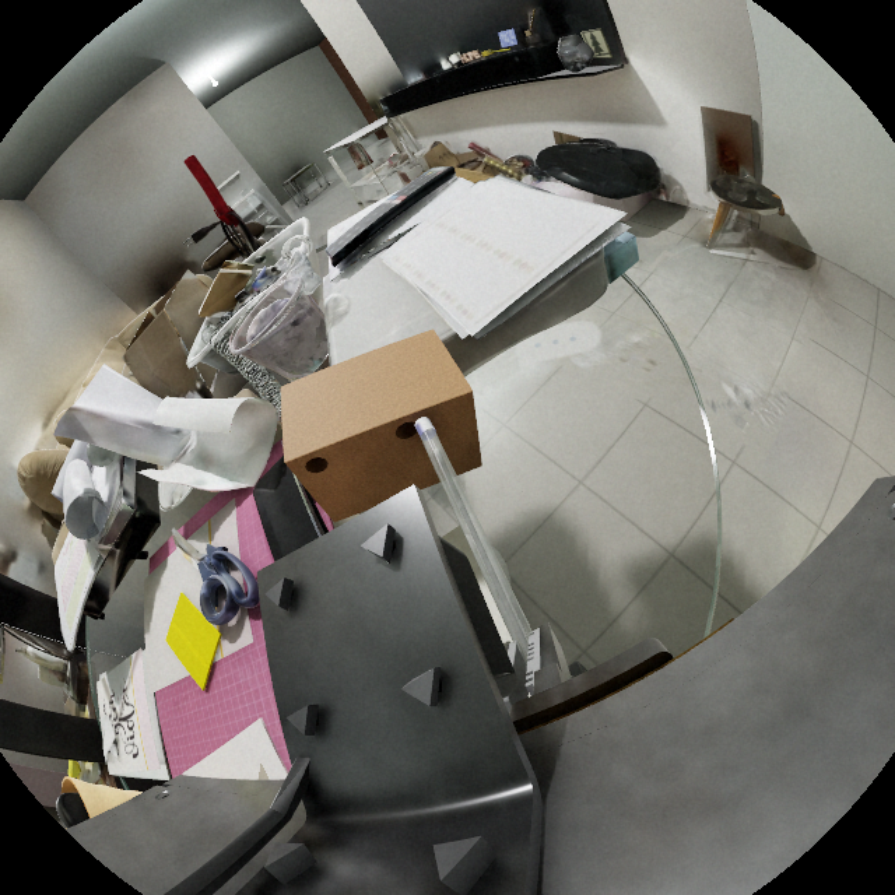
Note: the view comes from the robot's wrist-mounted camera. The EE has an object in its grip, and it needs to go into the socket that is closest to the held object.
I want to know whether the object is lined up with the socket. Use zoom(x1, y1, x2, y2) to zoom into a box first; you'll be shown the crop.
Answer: zoom(350, 350, 490, 490)
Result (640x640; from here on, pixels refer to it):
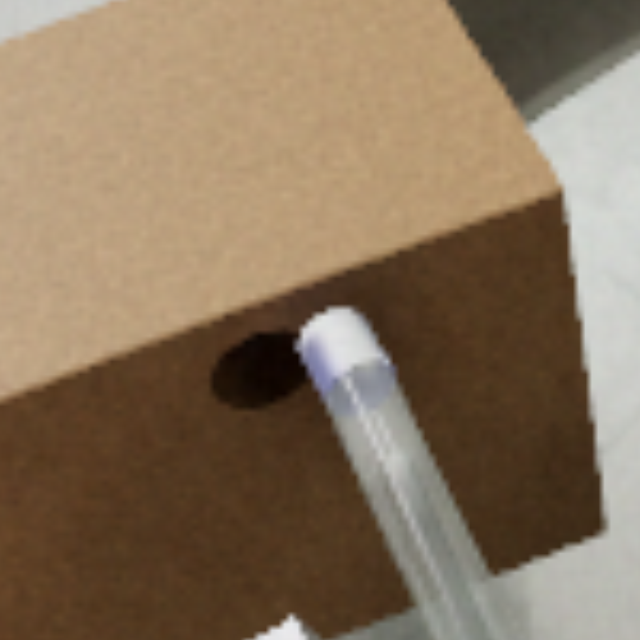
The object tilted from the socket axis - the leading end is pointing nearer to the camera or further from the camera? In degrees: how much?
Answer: 0°
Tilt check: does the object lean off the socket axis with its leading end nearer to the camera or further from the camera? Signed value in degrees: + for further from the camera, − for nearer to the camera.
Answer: 0
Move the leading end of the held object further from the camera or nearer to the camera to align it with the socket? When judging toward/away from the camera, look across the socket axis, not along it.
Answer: Further
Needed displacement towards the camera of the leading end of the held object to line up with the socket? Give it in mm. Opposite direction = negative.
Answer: -5.0
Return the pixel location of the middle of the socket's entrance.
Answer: [262, 370]
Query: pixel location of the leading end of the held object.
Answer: [331, 334]
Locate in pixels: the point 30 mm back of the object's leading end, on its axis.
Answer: [426, 541]
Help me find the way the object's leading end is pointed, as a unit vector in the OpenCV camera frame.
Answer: [-0.35, -0.71, 0.61]
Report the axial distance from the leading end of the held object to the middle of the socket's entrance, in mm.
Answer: 3.7 mm
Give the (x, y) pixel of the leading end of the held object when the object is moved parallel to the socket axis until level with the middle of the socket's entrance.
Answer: [321, 312]
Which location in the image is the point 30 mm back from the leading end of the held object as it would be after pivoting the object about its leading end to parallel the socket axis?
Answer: [423, 543]
